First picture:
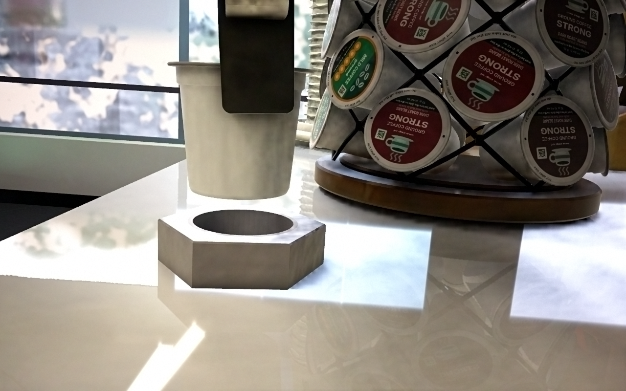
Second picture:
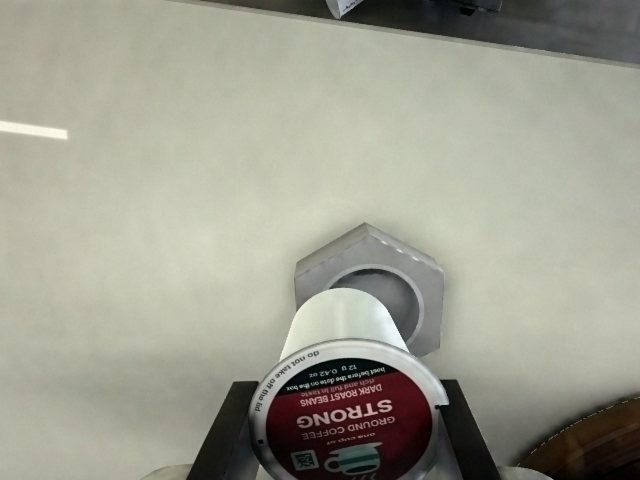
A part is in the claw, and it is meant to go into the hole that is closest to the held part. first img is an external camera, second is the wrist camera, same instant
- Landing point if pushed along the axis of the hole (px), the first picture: [238, 229]
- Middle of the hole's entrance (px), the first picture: [243, 221]
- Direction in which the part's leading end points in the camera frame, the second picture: [0.01, -0.31, 0.95]
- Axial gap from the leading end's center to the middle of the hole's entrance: 15 mm

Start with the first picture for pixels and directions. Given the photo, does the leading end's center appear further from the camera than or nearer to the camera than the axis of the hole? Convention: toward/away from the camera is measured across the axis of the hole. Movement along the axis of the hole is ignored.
Nearer

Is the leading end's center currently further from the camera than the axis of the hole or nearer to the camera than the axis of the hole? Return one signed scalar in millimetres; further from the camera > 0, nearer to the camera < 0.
-11
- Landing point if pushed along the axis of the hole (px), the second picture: [340, 311]
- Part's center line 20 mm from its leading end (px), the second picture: [344, 367]

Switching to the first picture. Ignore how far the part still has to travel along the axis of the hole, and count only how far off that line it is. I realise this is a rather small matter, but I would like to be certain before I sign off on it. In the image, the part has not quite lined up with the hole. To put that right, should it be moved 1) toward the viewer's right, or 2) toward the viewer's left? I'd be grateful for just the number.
1

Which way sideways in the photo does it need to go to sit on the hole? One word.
right
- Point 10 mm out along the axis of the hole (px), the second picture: [372, 328]
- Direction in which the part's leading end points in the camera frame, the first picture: [-0.05, 0.98, 0.21]
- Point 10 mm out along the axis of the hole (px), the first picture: [244, 196]
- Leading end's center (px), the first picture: [239, 190]
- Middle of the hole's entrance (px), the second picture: [369, 314]
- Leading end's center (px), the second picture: [341, 332]

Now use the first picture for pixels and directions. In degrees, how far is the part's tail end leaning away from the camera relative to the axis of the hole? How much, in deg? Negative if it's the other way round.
0

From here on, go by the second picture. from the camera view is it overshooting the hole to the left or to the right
to the left

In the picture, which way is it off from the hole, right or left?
left
